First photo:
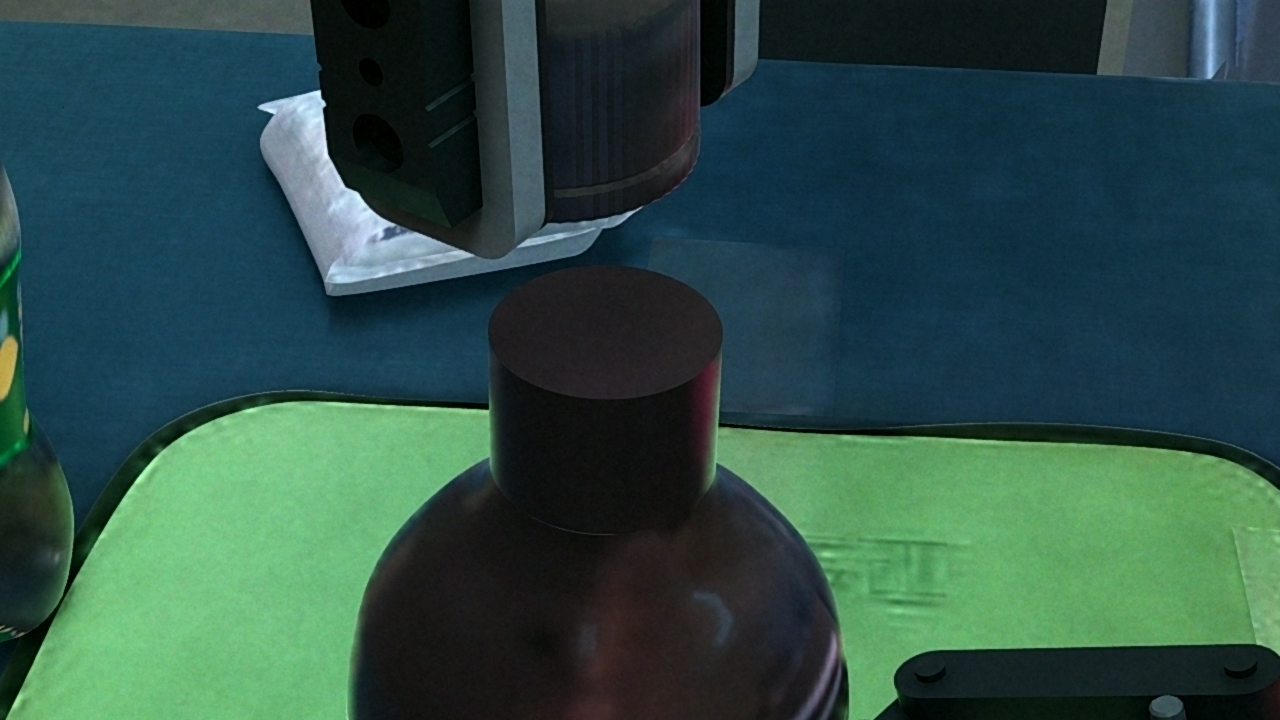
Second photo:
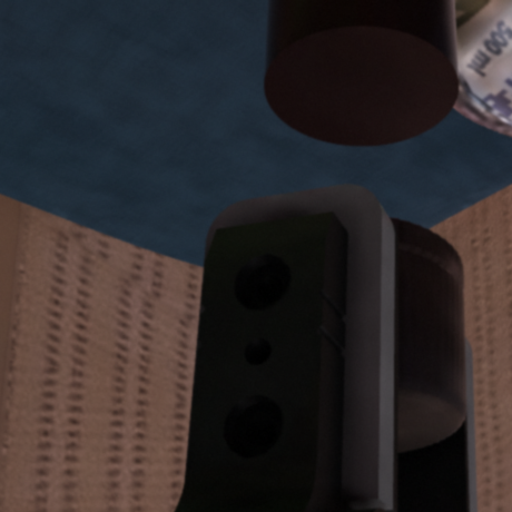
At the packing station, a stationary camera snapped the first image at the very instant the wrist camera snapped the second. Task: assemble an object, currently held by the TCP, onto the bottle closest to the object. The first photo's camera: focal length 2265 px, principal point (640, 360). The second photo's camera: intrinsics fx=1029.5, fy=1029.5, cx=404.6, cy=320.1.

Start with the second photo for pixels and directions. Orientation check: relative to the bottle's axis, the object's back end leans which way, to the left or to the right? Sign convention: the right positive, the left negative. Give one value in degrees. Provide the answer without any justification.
0
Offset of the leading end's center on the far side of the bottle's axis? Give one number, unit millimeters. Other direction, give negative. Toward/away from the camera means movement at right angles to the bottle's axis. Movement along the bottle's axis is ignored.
5.8
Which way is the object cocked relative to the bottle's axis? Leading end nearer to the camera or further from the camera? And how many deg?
1 degree nearer
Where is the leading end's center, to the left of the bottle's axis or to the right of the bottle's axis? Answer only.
left
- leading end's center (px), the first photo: (552, 149)
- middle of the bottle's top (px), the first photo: (605, 328)
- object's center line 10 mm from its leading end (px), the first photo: (550, 69)
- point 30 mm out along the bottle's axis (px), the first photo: (606, 105)
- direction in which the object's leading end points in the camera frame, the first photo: [0.00, 0.81, 0.59]
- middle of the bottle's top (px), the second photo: (361, 92)
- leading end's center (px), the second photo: (344, 268)
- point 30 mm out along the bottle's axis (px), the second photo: (360, 279)
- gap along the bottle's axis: 25.4 mm
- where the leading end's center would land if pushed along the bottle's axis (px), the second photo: (347, 115)
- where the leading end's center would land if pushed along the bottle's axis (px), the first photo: (554, 336)
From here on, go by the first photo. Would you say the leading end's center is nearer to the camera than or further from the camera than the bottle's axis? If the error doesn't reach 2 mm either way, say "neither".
neither
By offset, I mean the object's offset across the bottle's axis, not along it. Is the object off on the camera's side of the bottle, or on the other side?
the camera's side
